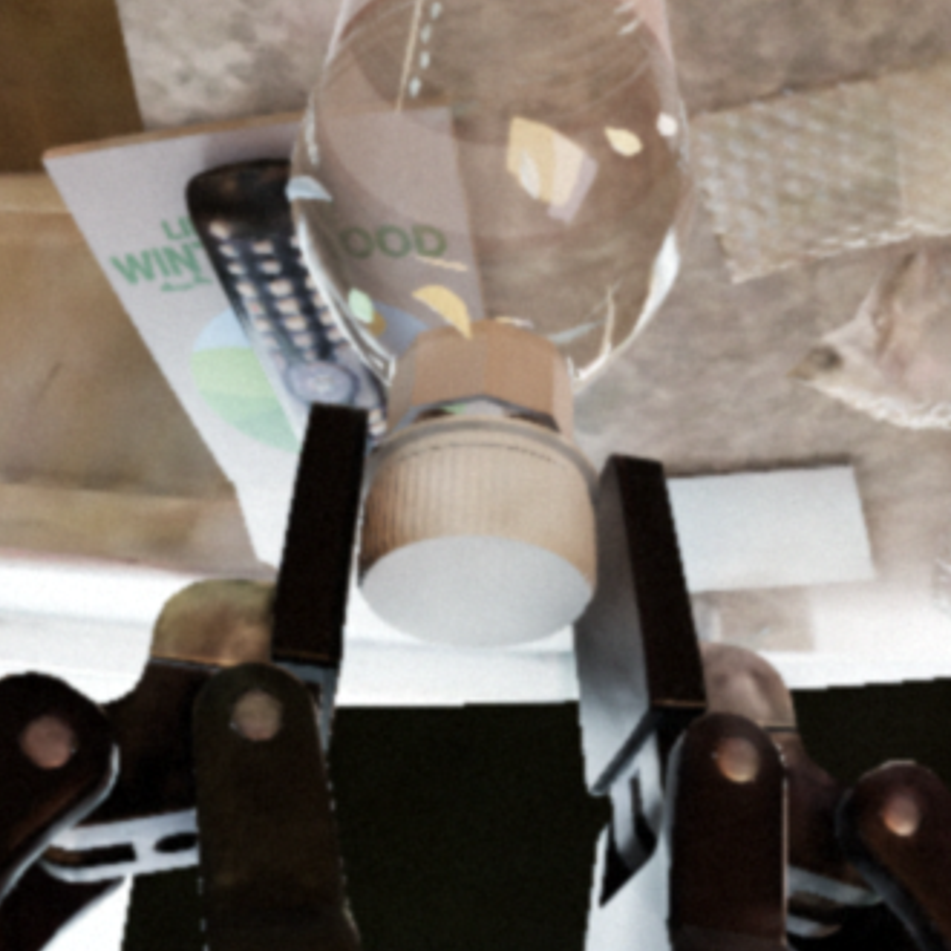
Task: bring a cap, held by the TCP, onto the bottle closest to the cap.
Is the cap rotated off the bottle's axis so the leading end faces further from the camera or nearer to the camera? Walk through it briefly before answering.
If it were straight, the cap would be seen about 60° from end-on
It's seen about 54° from end-on
Its rear end leans 60 - 54 = 6° nearer to the camera, so its leading end points further from the camera
Answer: further
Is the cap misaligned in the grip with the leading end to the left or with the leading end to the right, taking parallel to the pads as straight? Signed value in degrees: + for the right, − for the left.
0
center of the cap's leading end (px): [478, 490]
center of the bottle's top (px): [478, 448]
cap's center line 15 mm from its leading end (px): [475, 593]
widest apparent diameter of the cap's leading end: 241 px
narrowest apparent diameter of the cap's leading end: 142 px
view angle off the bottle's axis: 57°
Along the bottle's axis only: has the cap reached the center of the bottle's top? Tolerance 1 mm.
no
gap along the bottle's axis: 6.3 mm
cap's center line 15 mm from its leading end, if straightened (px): [473, 598]
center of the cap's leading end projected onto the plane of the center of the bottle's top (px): [481, 448]
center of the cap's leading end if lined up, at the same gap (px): [476, 490]
